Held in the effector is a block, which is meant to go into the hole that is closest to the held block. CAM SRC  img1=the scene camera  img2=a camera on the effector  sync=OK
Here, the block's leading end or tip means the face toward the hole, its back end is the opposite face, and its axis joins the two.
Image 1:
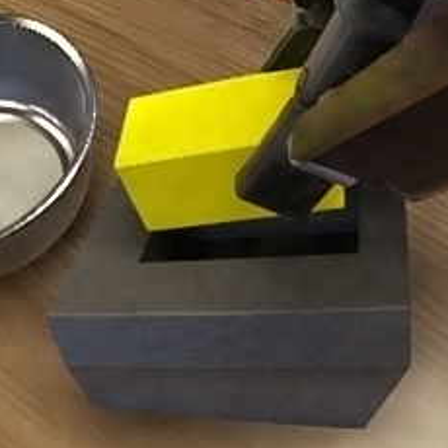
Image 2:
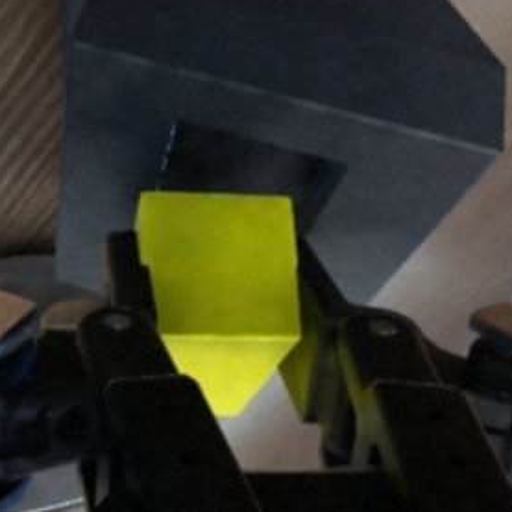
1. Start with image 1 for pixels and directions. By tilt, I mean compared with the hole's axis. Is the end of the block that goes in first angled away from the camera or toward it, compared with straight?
away

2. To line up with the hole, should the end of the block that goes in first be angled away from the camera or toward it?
toward

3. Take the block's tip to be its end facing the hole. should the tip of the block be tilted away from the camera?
no

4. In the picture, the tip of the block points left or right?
right

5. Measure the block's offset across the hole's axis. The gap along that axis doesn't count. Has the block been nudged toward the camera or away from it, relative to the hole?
Away from it

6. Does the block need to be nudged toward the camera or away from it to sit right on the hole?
Toward it
